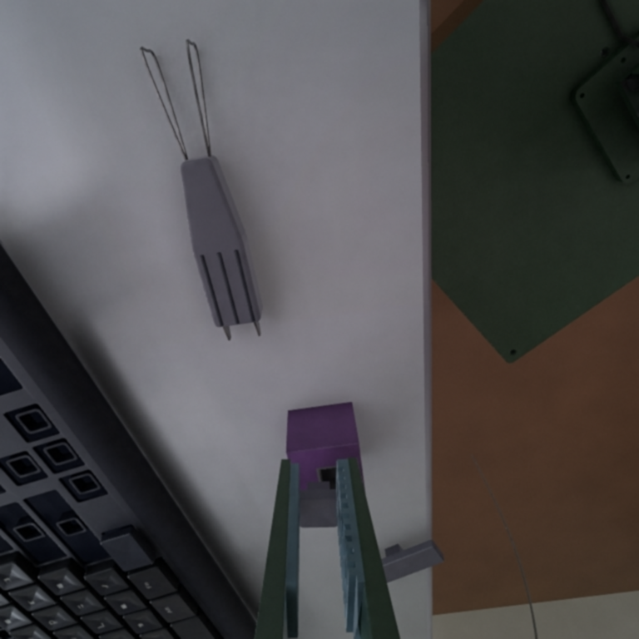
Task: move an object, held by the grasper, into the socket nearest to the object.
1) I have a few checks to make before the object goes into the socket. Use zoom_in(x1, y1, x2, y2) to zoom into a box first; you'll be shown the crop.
zoom_in(230, 410, 370, 550)
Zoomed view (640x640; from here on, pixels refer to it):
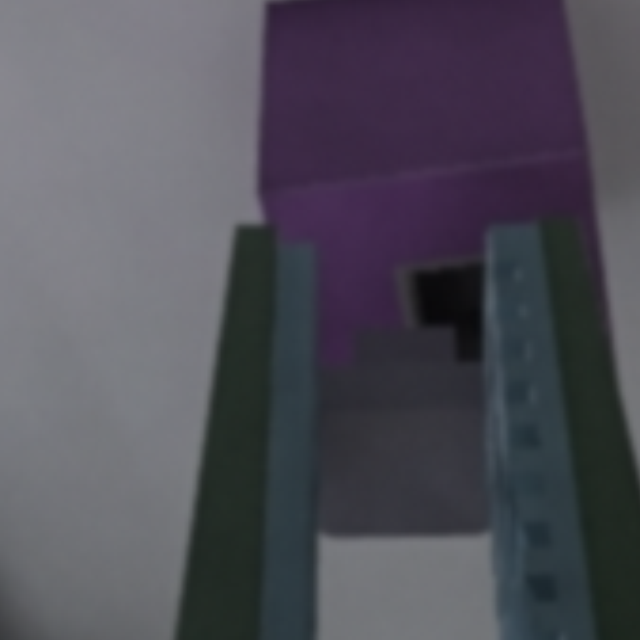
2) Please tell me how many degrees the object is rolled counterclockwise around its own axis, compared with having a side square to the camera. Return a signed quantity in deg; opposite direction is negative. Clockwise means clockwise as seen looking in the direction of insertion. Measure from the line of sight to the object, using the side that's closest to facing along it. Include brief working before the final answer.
Across its leading end, its midline runs from (353, 364) to (452, 362)
Square to the camera, that would run from (353, 366) to (452, 361)
So it's rolled about 2° clockwise
=> -2
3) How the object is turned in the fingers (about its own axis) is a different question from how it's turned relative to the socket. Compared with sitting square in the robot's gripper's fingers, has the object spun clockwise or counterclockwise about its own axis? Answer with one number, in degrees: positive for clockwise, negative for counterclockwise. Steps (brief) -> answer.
Across its leading end, its midline runs from (353, 364) to (452, 362)
Square in the fingers, that would run from (353, 364) to (452, 362)
So it's rolled about 0°
=> 0
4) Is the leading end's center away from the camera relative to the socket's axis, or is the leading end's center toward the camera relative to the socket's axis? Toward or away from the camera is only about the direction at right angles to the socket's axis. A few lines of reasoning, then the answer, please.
Leading end at (403, 363), socket at (487, 315)
Gap along the axis ≈ 7.3 mm
Pushed straight in, it lands at (400, 297)
Its miss has a component of 24.0 px toward the camera
Scale that way ≈ 7.75 px/mm
Offset = 24.0 / 7.75 = 3.1 mm
=> toward
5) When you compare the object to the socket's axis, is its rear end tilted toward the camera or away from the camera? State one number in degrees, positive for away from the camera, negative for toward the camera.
-2
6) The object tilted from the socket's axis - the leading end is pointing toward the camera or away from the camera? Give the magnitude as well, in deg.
2 degrees away
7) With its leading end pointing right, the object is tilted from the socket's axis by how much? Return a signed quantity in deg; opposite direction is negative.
0
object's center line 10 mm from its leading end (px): (406, 461)
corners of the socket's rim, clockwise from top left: (405, 272), (553, 253), (568, 356), (425, 375)
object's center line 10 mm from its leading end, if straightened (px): (407, 463)
